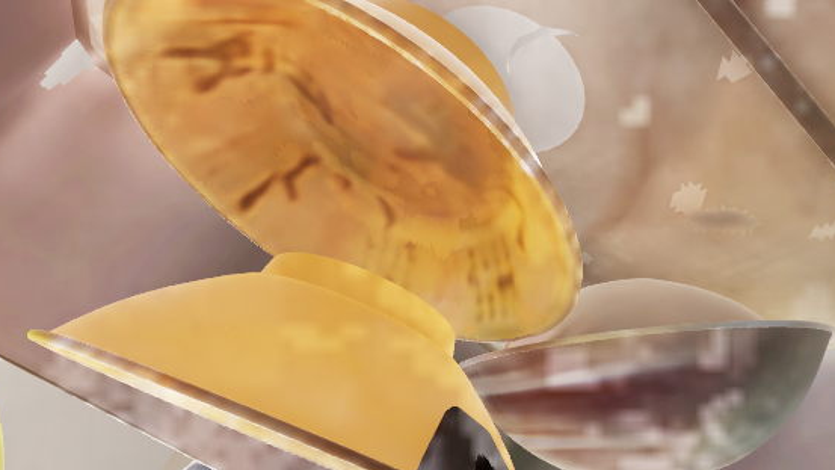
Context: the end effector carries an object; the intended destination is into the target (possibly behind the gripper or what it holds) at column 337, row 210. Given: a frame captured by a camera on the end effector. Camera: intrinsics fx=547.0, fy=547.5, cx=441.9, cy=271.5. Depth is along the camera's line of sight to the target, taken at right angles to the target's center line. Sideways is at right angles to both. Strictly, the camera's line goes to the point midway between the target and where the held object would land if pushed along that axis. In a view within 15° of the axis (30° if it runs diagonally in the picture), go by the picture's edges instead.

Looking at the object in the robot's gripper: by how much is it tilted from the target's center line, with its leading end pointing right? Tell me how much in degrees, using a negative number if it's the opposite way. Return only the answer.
-6.0
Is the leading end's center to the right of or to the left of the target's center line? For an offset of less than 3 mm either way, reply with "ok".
Right
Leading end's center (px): (363, 305)
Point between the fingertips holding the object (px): (458, 426)
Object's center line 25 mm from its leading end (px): (336, 364)
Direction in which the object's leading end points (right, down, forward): [0.35, -0.85, 0.39]
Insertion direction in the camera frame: [0.43, -0.80, 0.42]
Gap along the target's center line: 31 mm
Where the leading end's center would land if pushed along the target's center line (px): (399, 244)
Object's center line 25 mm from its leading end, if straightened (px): (330, 361)
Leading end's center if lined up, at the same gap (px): (297, 269)
